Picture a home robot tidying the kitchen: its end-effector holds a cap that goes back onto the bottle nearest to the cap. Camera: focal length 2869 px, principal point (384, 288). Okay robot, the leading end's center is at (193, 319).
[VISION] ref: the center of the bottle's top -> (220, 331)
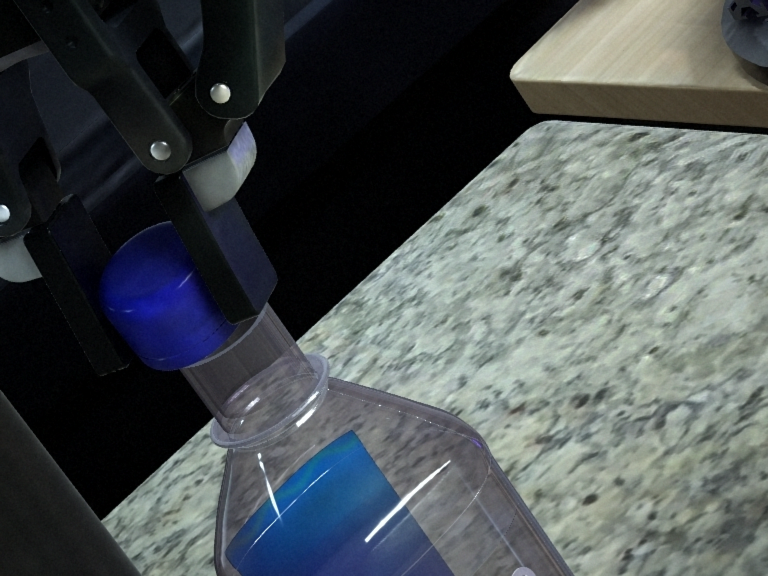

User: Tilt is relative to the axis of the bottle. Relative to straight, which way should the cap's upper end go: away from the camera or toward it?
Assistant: Its upper end should go away from the camera.
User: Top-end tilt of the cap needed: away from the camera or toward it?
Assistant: The top end needs tilting 15° away from the camera.
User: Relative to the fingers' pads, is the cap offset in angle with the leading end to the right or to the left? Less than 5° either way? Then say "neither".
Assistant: neither
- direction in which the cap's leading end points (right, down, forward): [0.49, 0.63, 0.60]
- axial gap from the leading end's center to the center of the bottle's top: 6.0 mm
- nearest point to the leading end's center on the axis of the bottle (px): (205, 311)
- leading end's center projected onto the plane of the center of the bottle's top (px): (208, 339)
